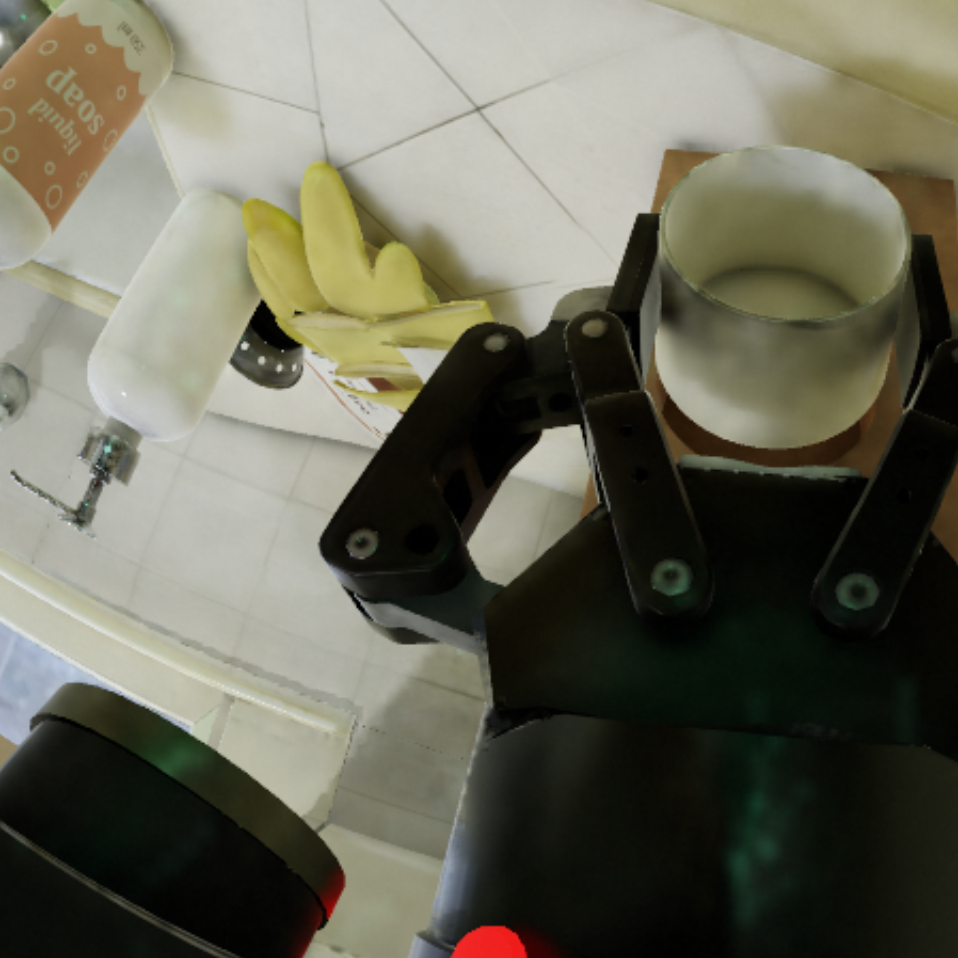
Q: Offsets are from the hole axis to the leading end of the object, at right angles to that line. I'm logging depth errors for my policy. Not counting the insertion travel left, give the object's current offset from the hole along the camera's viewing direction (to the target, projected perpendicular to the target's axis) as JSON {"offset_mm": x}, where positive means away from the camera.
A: {"offset_mm": -5.6}
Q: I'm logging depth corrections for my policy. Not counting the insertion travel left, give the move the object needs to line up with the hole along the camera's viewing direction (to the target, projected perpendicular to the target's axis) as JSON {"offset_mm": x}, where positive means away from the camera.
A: {"offset_mm": 5.6}
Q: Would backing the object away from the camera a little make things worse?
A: No
